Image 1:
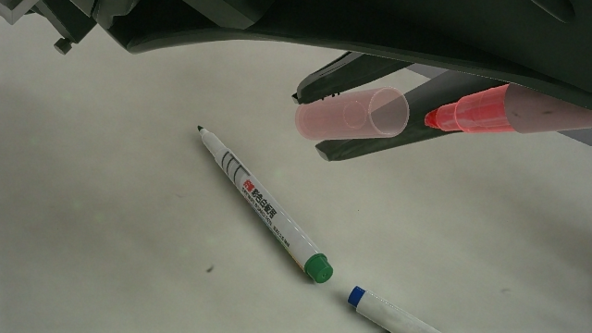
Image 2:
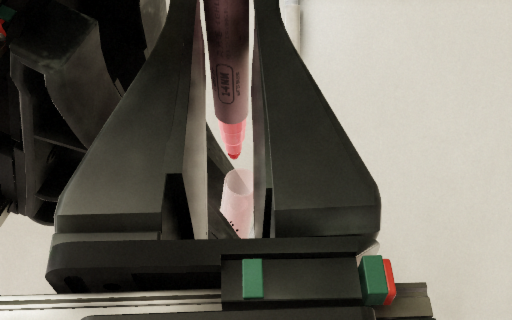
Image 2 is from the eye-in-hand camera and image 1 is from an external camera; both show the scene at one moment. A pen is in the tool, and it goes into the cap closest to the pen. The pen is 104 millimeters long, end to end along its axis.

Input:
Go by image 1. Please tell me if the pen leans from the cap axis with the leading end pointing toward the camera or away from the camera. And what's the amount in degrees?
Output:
Toward, 5°
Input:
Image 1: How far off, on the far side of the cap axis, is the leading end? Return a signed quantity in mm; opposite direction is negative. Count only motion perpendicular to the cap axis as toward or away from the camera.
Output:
7.2
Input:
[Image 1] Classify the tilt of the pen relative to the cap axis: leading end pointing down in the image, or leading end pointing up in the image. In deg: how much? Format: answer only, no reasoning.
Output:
Down, 4°
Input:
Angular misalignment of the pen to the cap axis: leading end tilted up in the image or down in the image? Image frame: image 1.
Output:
Down
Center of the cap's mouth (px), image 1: (389, 111)
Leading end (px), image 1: (425, 120)
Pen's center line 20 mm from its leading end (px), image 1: (494, 109)
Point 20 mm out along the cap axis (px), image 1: (446, 106)
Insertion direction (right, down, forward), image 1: [-0.43, -0.04, 0.90]
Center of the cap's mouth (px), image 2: (241, 182)
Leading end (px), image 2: (233, 158)
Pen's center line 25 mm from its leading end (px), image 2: (231, 114)
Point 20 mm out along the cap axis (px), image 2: (246, 150)
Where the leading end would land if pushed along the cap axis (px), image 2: (232, 165)
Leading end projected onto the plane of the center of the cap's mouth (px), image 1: (412, 121)
